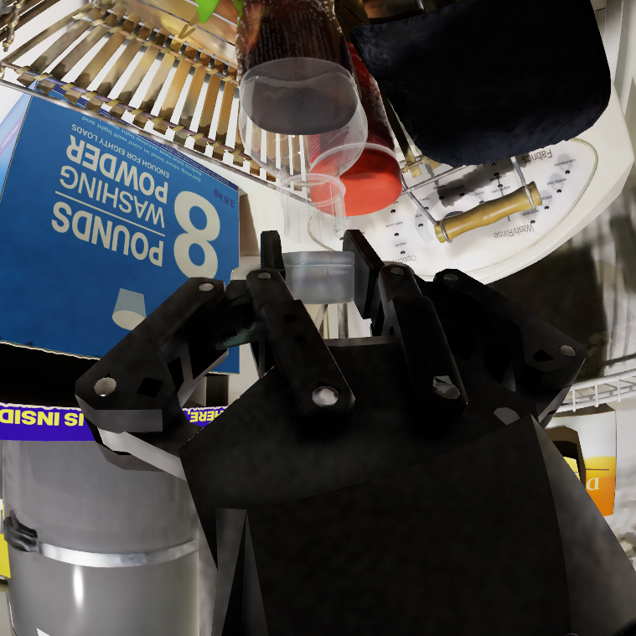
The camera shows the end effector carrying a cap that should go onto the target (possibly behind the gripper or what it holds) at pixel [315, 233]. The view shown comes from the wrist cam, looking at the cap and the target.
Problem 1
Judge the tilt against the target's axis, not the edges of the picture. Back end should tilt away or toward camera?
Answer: toward
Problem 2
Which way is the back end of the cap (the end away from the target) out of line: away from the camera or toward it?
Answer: Away from the camera
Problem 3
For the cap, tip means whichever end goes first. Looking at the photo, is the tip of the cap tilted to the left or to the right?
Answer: To the right.
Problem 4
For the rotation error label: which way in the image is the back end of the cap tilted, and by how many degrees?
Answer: Left, 2°
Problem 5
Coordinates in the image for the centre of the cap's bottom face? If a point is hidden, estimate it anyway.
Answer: [315, 253]
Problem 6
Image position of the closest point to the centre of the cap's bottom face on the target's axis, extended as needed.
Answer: [316, 255]
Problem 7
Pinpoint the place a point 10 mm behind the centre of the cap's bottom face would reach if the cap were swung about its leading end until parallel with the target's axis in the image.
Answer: [317, 277]
